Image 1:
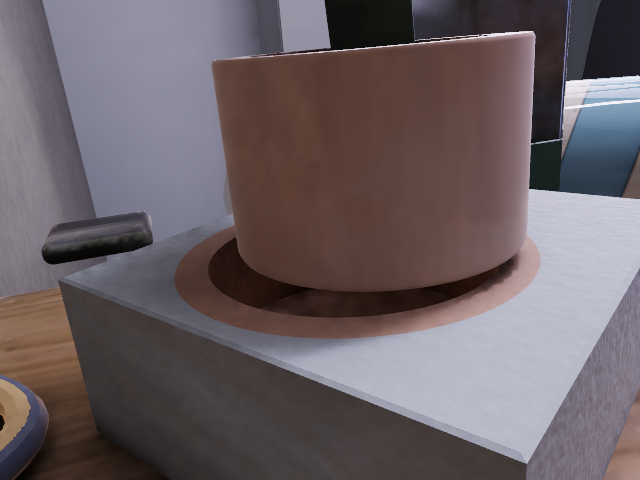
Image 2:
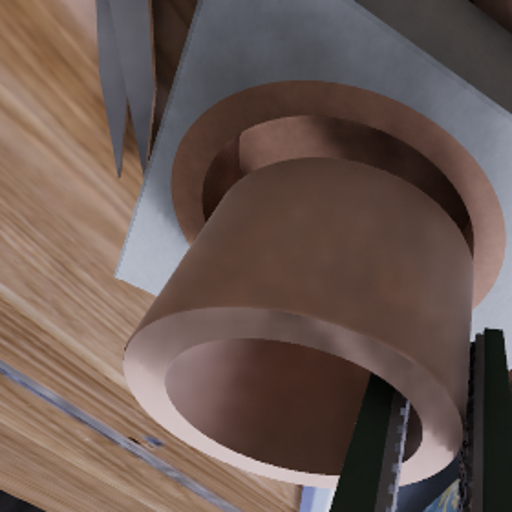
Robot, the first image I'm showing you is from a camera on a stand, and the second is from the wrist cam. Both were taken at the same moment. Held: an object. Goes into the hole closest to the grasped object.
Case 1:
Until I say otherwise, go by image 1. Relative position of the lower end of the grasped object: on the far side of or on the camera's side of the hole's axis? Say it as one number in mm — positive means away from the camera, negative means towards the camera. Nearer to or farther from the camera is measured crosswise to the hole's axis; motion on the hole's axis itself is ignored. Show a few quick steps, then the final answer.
Image 1: leading end at [378, 232], hole at [352, 249]
Image 2: leading end at [343, 268], hole at [337, 240]
Let g be the gap along the axis, d the offset away from image 1's camera, and s the offset to the right in image 1
s ≈ 7.4 mm
In image 1 it looks 4.4 mm out along the axis: 0.93 g + 0.36 d - 0.01 s = 4.4
In image 2 it looks 4.3 mm across the axis (right is positive): 0.93 d + 0.37 s = 4.3
Solving: g = 4.2 mm, d = 1.7 mm
Answer: +1.7

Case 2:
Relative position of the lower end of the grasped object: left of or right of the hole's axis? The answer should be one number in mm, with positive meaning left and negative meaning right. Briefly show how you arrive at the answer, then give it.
Leading end at [378, 232], hole at [352, 249]
Gap along the axis ≈ 4.2 mm
Pushed straight in, it lands at [378, 246]
Its miss has a component of 26.2 px right
Scale that way ≈ 3.52 px/mm
Offset = 26.2 / 3.52 = 7.4 mm
Answer: -7.4

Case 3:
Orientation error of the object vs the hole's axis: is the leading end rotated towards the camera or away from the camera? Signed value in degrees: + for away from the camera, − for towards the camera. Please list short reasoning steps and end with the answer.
If it were straight, the object would be seen about 71° from end-on
It's seen about 71° from end-on
Its back end leans 71 - 71 = 0°
Answer: 0
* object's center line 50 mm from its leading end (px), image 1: [368, 45]
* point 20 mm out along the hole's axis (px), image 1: [348, 180]
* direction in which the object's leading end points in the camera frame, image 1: [0.09, 0.94, 0.33]
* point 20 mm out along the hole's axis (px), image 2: [320, 289]
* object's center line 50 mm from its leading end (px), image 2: [294, 418]
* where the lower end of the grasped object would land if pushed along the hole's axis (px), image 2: [346, 259]
